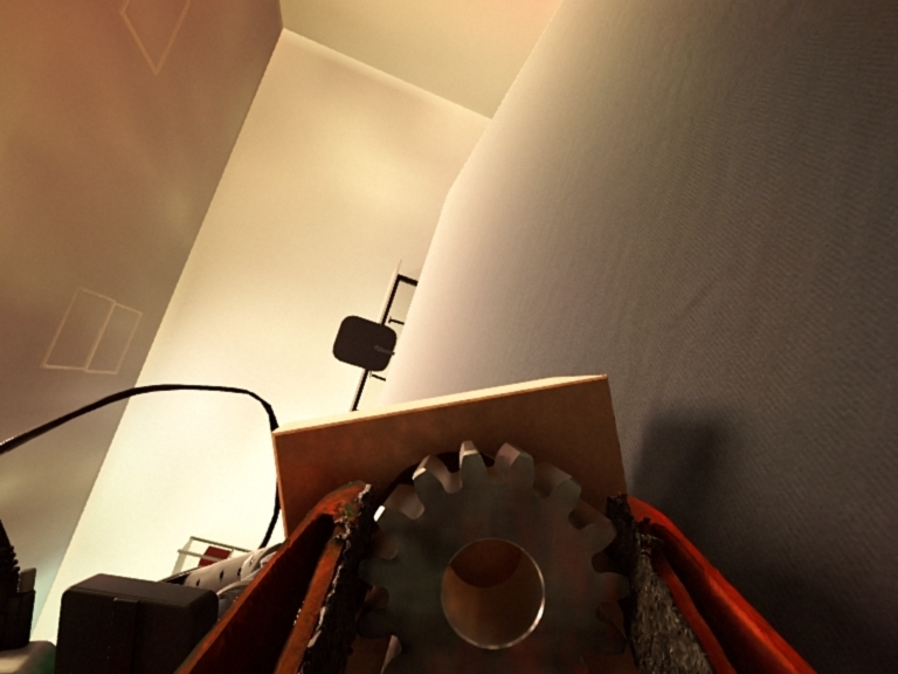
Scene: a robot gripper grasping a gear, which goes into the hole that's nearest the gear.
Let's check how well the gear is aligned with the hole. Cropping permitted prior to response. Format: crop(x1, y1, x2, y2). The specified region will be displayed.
crop(280, 304, 650, 674)
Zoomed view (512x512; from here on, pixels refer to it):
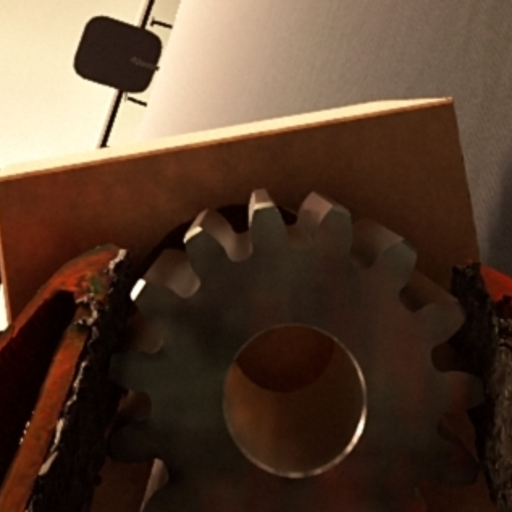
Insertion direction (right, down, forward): [-0.23, 0.10, 0.97]
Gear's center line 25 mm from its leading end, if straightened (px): [348, 406]

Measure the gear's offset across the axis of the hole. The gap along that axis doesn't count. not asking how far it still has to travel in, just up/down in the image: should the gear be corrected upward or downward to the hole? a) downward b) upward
a

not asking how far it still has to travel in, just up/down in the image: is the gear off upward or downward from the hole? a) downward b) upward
b
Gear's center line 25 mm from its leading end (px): [294, 398]
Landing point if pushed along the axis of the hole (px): [267, 320]
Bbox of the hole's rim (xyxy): [109, 204, 376, 492]

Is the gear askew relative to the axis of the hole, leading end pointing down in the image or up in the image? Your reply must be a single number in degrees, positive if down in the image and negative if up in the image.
2

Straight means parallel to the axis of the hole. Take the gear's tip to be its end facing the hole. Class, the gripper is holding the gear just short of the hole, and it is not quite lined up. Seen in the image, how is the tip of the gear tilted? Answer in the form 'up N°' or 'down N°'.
down 2°
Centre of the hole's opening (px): [248, 344]
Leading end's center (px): [282, 336]
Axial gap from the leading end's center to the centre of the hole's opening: 7.9 mm

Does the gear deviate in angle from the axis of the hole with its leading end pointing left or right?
Right

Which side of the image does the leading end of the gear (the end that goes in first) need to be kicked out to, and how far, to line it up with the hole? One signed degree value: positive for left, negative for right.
14°

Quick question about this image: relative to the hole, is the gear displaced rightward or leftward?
It's displaced rightward.

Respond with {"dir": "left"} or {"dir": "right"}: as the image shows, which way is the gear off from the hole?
{"dir": "right"}
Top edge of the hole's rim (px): [248, 202]
